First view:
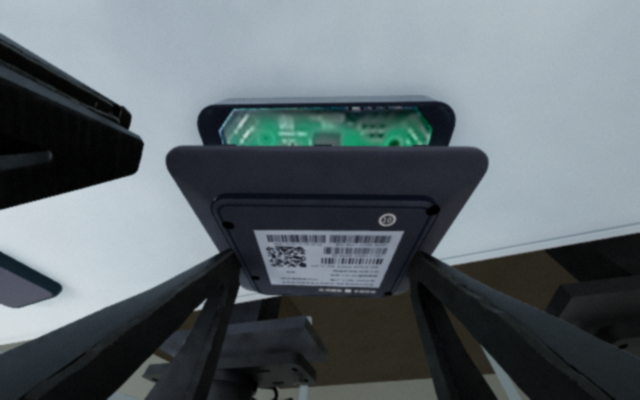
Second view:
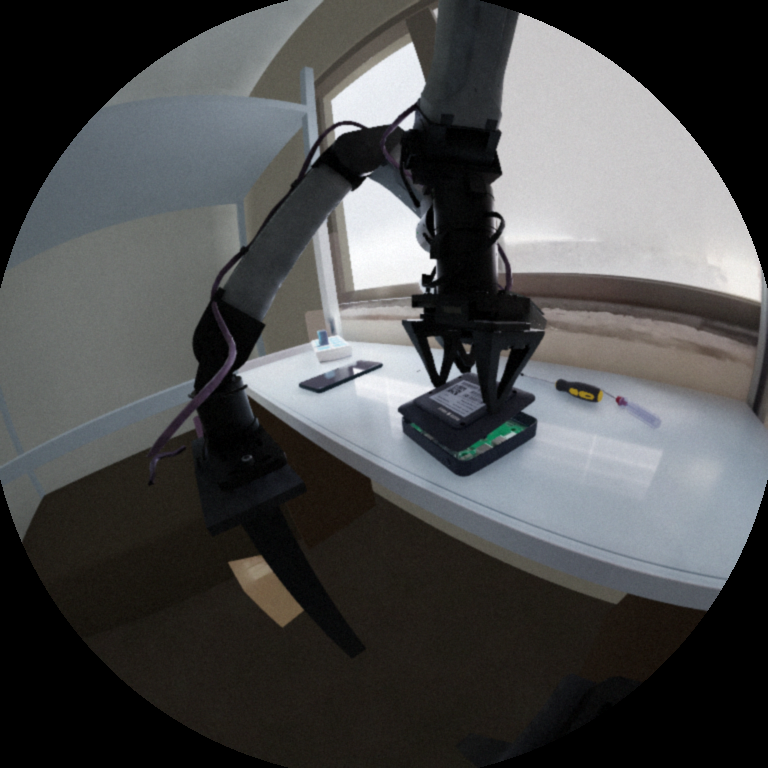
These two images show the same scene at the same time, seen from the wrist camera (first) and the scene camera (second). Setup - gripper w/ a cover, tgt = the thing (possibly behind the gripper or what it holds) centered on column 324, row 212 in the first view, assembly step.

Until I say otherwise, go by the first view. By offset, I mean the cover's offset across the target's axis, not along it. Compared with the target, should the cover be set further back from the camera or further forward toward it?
Further forward

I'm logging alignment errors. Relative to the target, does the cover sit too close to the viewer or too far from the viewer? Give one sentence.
It sits too far from the viewer.

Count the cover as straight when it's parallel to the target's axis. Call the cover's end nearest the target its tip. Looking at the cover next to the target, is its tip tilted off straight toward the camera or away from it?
Its tip is tilted off toward the camera.

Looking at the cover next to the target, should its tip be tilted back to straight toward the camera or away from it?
Its tip should be tilted back away from the camera.
